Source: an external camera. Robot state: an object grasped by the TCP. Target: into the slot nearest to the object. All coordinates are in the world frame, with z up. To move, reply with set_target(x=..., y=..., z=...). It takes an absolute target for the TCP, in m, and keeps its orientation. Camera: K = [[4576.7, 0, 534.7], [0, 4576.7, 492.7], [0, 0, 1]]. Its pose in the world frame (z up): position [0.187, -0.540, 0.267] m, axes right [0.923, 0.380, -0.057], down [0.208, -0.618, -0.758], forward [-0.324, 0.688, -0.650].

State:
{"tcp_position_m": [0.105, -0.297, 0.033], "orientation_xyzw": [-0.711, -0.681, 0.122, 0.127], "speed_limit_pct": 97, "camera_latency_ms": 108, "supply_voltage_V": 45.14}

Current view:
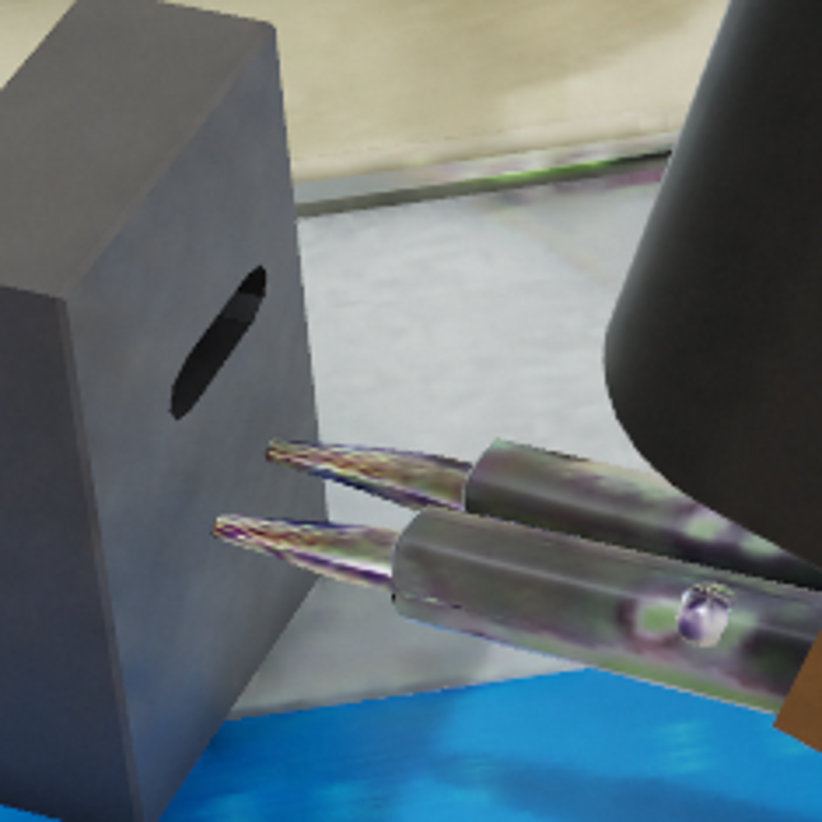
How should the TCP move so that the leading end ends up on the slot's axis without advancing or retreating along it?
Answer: set_target(x=0.105, y=-0.286, z=0.037)
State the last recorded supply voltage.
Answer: 45.14 V
